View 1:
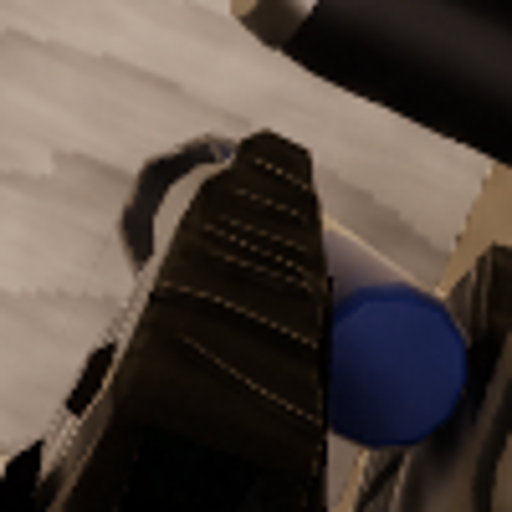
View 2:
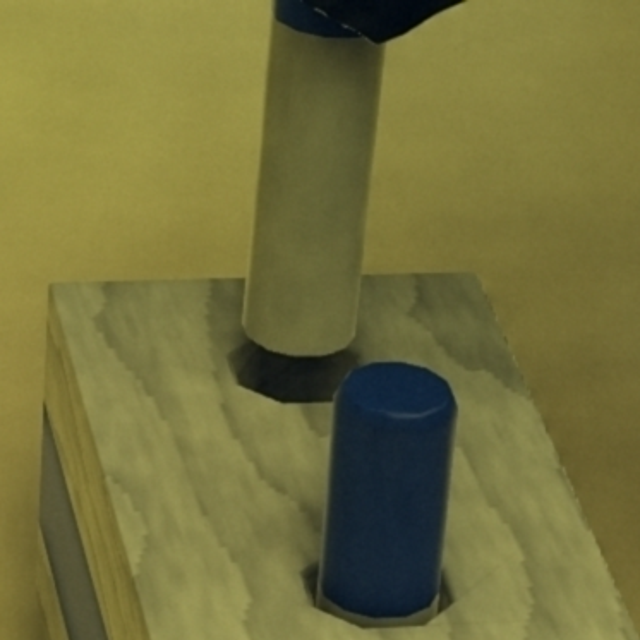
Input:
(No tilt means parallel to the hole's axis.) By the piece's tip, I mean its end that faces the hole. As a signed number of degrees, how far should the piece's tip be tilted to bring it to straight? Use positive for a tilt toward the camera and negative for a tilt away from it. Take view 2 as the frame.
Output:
-3°
